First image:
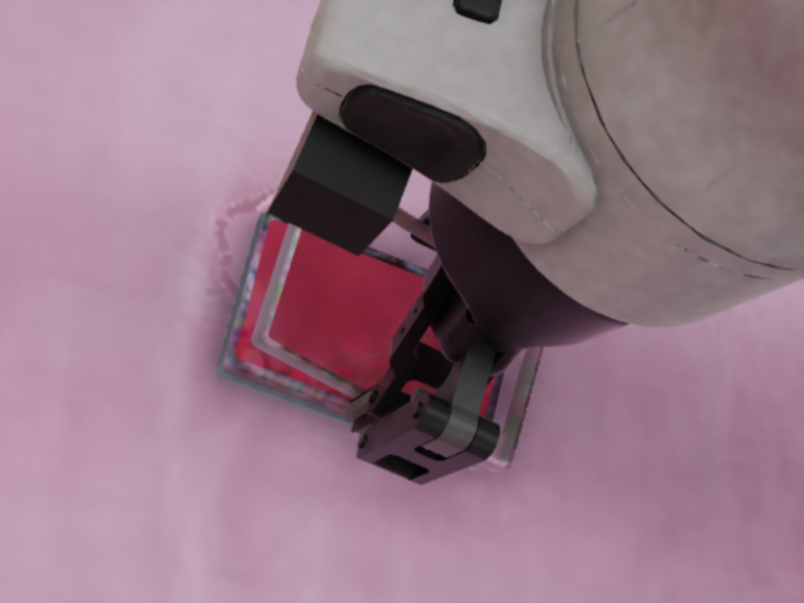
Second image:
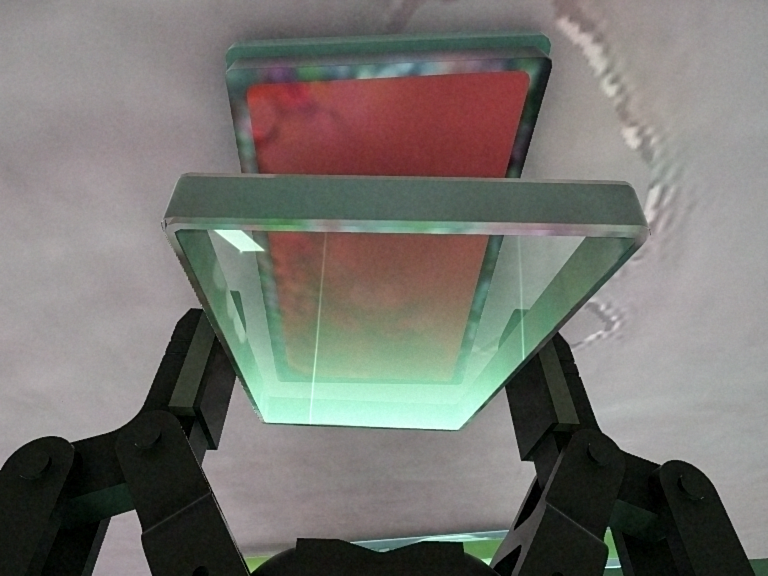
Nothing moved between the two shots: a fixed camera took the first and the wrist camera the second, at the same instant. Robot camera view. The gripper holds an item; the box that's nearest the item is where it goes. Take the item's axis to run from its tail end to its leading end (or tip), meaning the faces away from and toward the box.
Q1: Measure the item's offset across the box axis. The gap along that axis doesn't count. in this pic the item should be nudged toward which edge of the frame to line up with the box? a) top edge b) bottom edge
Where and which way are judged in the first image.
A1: a
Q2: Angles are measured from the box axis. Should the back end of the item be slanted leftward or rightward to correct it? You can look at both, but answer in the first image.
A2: It should be slanted leftward.
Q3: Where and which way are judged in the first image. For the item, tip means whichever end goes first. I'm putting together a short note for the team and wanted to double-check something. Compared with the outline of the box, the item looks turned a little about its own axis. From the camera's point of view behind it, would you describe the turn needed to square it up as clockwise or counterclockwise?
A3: Counterclockwise
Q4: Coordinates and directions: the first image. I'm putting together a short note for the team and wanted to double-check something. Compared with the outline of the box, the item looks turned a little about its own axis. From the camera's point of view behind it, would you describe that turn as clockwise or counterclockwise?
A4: Clockwise
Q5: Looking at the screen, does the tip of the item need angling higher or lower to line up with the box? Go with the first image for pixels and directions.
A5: Lower
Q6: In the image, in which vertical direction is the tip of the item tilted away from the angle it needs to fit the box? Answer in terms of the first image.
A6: Up
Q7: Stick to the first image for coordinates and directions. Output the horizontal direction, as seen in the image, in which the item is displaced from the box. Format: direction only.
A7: right
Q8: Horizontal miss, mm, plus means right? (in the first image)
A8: 6.3 mm
